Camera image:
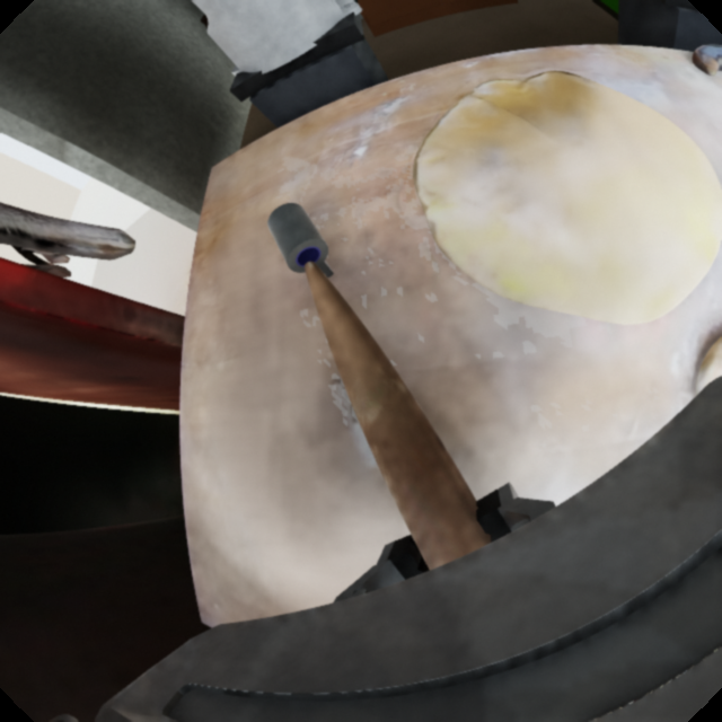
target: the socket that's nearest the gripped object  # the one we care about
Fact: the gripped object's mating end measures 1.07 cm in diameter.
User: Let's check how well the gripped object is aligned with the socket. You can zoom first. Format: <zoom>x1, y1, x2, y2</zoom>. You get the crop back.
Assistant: <zoom>280, 200, 400, 320</zoom>
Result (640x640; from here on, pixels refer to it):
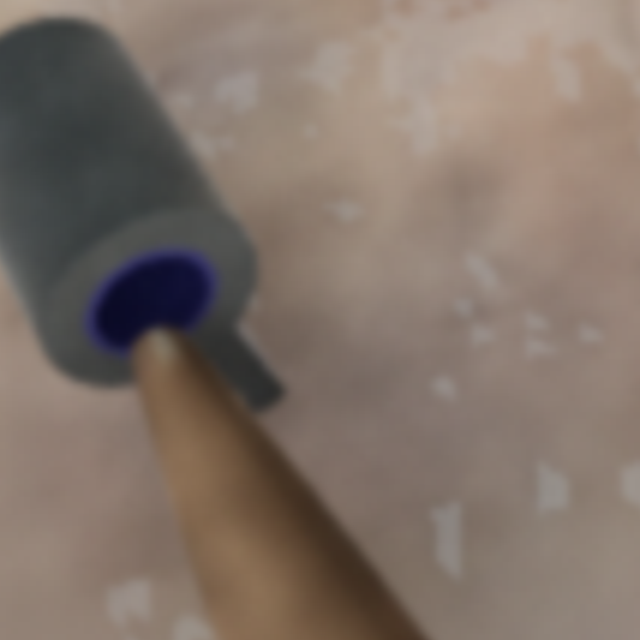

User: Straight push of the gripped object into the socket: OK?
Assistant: Not yet. Swing the gripped object's back end 3° farther from the camera, pivoting on its leading end. Move the gripped object 1.7 mm right and 2.2 mm closer to the camera. Then slide it straight in.
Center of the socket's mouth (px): x=152, y=303
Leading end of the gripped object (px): x=155, y=343
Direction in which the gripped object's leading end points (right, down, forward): [-0.43, -0.80, 0.42]
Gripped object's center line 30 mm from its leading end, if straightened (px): x=277, y=557
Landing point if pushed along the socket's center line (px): x=144, y=323
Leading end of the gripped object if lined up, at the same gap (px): x=163, y=322
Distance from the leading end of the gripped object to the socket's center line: 2.8 mm
